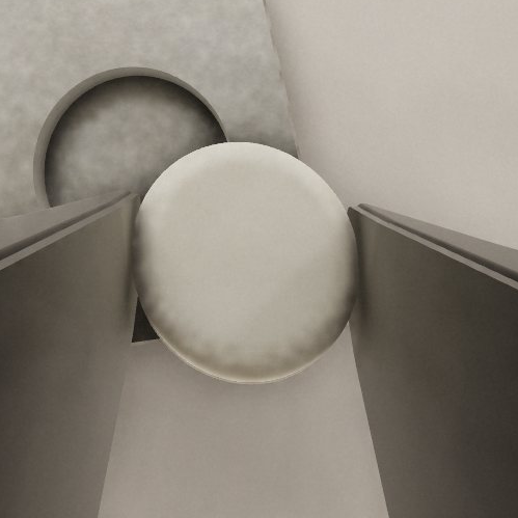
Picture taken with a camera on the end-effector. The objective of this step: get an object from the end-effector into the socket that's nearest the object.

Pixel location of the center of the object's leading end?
(240, 263)
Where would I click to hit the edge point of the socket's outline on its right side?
(233, 165)
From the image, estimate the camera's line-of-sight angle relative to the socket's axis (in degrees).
7
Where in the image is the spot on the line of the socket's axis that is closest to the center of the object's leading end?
(126, 163)
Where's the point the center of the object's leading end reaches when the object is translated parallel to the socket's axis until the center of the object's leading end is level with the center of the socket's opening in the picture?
(238, 259)
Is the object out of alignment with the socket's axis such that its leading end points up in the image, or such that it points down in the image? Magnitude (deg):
11° down
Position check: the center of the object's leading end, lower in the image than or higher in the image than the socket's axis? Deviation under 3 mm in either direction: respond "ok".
lower
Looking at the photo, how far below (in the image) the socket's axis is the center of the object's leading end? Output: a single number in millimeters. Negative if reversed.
13
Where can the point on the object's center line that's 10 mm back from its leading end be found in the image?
(242, 251)
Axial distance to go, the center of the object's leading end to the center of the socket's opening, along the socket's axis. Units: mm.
Can't tell exactly from nearly end-on: about 0 to 11 mm. A look from the side would help.
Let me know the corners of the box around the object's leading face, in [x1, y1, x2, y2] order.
[135, 158, 349, 383]
